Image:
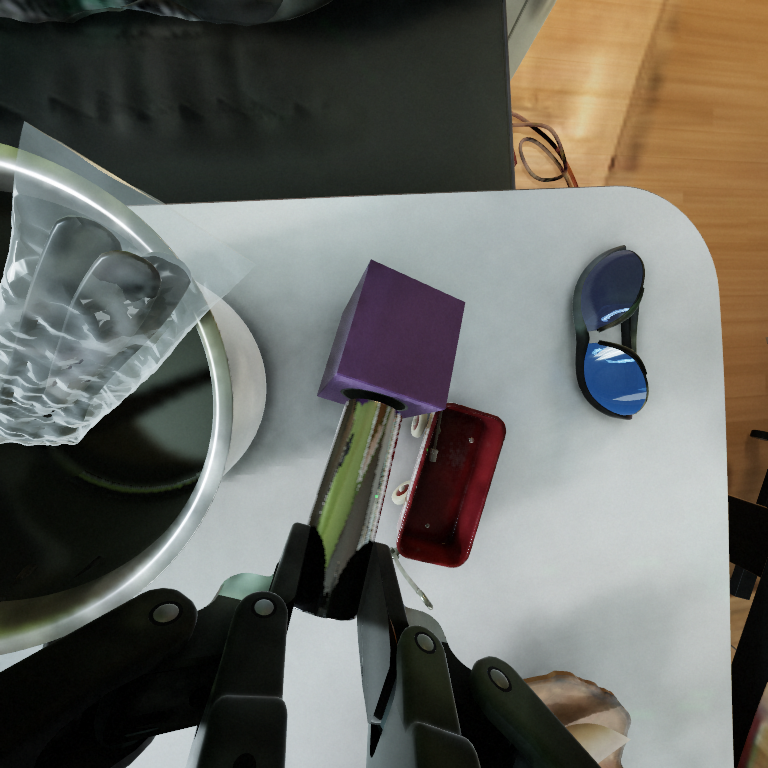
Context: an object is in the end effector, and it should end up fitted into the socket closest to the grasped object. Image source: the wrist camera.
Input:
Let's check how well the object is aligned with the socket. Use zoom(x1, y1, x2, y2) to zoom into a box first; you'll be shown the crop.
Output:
zoom(220, 310, 570, 660)
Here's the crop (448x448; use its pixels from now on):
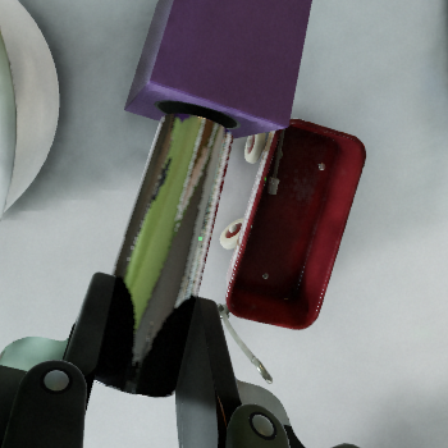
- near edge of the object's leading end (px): (200, 116)
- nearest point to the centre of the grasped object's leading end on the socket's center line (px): (193, 132)

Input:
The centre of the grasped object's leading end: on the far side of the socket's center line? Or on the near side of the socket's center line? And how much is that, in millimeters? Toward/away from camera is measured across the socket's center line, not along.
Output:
Unclear from this view: somewhere between 15.0 mm to the near side and 4.0 mm to the near side. A closer look or another angle would help.

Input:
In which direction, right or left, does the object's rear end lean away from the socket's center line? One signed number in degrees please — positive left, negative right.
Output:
1.1
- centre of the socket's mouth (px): (197, 115)
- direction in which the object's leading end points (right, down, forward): [0.24, -0.87, 0.43]

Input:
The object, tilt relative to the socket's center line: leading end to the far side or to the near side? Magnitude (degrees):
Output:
far side, 9.7°

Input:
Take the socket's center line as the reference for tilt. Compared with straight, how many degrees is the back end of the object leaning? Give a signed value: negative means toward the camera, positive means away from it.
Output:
-9.7°
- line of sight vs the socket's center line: 77.5°
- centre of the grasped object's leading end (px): (196, 130)
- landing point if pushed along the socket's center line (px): (201, 113)
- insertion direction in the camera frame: [0.23, -0.93, 0.28]
